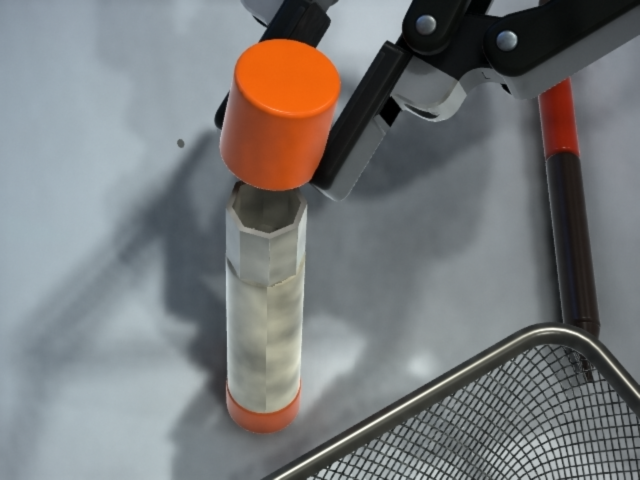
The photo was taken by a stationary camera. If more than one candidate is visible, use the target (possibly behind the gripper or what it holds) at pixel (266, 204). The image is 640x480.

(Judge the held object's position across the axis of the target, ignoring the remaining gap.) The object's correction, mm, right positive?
-1 mm
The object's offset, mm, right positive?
1 mm
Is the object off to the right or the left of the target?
It's off to the right.
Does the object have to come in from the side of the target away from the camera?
Yes
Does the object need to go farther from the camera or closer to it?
Closer to the camera, by 9 mm.
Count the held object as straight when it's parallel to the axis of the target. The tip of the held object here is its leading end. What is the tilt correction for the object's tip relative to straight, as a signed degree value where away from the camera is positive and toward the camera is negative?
+7°
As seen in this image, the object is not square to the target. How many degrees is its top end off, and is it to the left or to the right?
8 degrees, to the right
